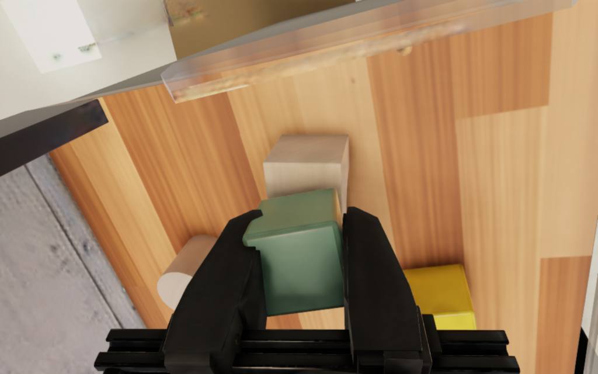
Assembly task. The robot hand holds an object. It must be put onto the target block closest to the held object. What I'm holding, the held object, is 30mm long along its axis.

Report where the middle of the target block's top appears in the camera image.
(306, 233)

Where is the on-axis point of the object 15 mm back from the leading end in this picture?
(301, 248)

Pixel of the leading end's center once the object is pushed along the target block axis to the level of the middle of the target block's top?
(309, 216)

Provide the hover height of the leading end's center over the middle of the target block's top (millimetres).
8 mm

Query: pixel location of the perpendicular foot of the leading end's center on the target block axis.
(302, 246)

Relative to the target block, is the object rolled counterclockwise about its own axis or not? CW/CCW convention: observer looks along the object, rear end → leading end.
yes

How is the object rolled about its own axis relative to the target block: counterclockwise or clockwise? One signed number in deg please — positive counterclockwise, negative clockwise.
9

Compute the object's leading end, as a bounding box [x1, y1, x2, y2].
[258, 185, 349, 267]

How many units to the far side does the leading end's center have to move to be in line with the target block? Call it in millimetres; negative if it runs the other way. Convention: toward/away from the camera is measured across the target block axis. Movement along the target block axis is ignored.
8

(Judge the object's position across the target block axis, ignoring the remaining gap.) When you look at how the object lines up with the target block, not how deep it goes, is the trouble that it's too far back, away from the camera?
No

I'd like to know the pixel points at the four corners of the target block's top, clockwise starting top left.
(261, 162), (341, 163), (345, 294), (279, 288)

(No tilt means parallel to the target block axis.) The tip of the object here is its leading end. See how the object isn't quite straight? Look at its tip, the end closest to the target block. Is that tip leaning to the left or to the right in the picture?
Left

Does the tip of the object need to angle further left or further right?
Further right

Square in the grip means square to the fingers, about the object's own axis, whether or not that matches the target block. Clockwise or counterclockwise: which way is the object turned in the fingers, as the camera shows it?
counterclockwise

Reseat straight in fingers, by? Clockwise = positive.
+9°

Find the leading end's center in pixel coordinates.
(304, 228)

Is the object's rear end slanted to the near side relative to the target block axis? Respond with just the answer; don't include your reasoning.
yes

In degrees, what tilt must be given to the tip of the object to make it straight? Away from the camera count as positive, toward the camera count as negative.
-11°

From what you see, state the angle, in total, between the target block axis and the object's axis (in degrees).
12°
